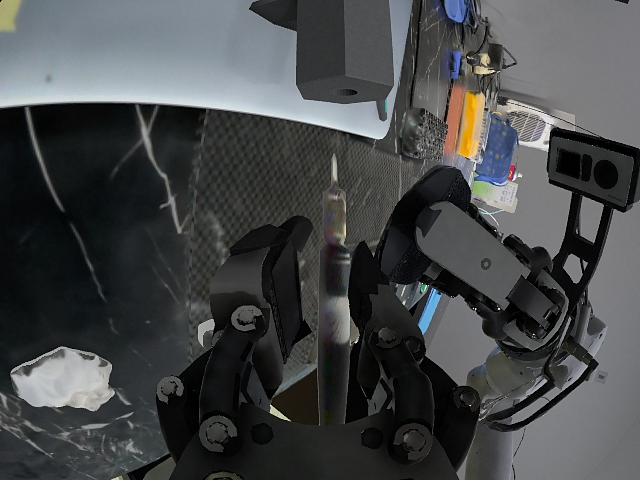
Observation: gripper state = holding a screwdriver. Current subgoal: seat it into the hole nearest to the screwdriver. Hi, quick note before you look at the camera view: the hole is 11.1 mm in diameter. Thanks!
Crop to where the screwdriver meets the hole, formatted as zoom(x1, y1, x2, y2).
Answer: zoom(250, 30, 430, 210)
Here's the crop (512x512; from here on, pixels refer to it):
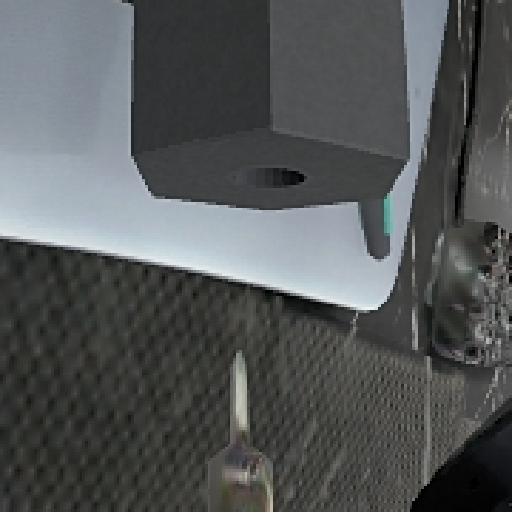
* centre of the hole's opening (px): (270, 177)
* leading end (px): (239, 348)
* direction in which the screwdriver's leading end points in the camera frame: [0.00, -1.00, 0.07]
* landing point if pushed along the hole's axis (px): (238, 185)
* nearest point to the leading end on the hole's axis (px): (270, 346)

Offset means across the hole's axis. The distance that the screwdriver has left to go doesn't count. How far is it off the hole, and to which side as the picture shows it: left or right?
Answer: 5 mm to the left

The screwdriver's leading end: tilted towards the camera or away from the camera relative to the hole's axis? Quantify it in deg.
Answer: away, 17°

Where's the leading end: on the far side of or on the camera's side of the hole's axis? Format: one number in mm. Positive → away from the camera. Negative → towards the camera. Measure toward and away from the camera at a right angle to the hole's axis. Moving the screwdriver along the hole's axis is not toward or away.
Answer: 5

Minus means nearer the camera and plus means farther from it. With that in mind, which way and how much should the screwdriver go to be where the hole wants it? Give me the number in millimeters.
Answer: -5 mm
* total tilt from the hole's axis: 17°
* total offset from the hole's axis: 7 mm
